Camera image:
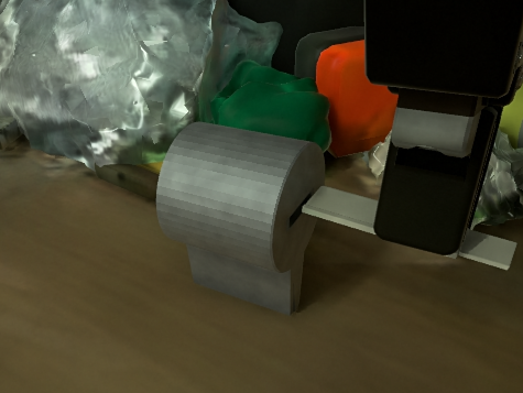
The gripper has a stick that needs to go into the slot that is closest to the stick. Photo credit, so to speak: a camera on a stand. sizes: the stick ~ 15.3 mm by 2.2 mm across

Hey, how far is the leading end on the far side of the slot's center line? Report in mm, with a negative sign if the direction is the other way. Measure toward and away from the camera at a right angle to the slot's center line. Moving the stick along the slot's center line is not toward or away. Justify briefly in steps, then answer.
Leading end at [311, 198], slot at [300, 209]
Gap along the axis ≈ 3.2 mm
Pushed straight in, it lands at [302, 195]
Its miss has a component of 1.9 px towards the camera
Scale that way ≈ 1.02 px/mm
Offset = 1.9 / 1.02 = 1.9 mm
Final answer: -1.9
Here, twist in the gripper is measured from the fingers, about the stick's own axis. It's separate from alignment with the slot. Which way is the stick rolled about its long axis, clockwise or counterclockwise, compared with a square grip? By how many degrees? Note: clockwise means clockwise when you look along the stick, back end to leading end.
Counterclockwise, 13 degrees
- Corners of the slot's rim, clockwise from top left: [311, 190], [310, 201], [288, 229], [289, 218]
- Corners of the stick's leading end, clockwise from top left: [322, 184], [321, 190], [301, 213], [301, 206]
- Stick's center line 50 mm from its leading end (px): [489, 249]
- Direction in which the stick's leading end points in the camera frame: [-0.83, -0.31, 0.47]
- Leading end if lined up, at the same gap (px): [310, 211]
